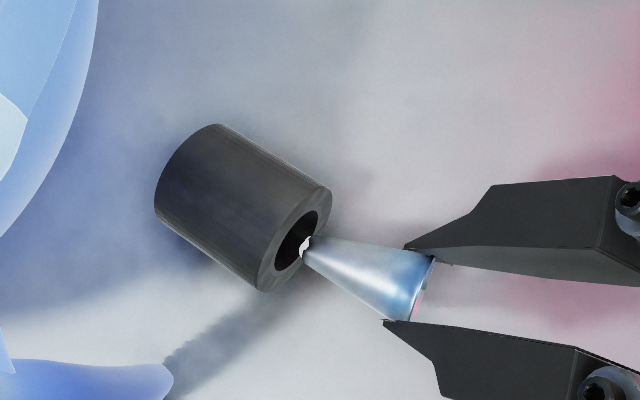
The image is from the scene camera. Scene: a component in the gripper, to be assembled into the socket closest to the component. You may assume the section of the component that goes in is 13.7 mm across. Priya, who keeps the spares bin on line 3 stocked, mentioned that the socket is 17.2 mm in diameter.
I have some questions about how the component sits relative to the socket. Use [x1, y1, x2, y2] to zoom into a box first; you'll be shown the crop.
[240, 150, 490, 400]
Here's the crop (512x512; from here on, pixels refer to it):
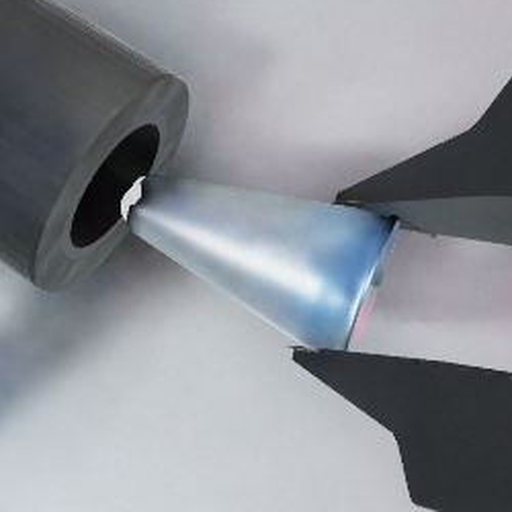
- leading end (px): (126, 196)
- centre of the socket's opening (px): (116, 186)
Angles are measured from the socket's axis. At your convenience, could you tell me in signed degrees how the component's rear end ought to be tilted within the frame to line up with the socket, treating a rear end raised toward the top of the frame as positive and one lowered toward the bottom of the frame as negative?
-11°
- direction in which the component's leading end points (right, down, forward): [-0.90, -0.33, 0.27]
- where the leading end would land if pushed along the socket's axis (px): (114, 188)
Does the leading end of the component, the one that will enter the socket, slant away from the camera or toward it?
toward
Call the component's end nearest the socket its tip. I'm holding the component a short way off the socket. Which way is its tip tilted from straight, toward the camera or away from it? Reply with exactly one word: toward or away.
toward
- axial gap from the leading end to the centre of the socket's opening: 2 mm
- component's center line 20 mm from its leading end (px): (283, 258)
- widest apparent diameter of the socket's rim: 146 px
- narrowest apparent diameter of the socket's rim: 47 px
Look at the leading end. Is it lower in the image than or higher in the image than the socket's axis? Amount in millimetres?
0 mm
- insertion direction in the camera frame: [-0.80, -0.50, 0.33]
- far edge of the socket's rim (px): (134, 198)
